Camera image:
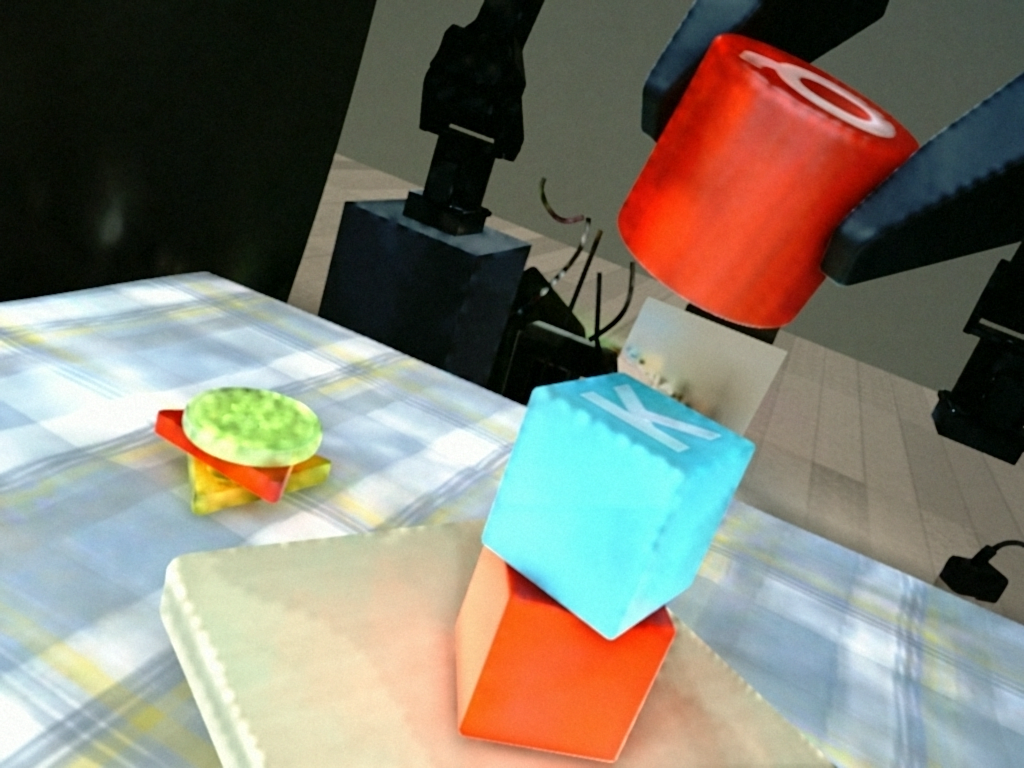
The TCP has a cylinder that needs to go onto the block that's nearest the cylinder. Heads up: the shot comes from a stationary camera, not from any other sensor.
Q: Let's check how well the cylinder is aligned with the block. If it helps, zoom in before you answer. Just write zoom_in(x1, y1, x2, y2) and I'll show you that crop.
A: zoom_in(390, 0, 980, 590)
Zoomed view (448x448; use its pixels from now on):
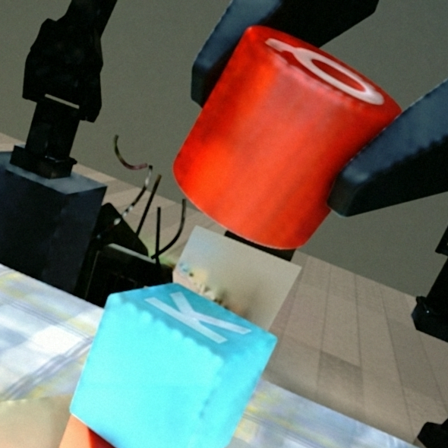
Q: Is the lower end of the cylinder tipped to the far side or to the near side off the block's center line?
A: Far side
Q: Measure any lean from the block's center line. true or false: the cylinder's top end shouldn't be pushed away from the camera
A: false
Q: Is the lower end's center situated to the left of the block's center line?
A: Yes
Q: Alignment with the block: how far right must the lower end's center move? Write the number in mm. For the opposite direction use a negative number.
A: 1
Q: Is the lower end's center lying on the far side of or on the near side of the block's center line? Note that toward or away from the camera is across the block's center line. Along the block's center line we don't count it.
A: Near side
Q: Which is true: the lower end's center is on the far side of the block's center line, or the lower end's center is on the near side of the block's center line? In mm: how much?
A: 3 mm to the near side
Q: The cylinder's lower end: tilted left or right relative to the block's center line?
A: Left
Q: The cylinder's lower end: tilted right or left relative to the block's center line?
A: Left
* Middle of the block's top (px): (196, 315)
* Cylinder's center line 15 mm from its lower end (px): (282, 135)
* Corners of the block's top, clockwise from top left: (106, 292), (176, 280), (281, 337), (223, 362)
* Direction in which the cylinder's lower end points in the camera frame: [-0.39, 0.71, 0.58]
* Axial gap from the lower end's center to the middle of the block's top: 27 mm
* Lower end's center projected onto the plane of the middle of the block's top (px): (191, 318)
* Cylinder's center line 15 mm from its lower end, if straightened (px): (270, 126)
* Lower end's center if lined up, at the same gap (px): (244, 199)
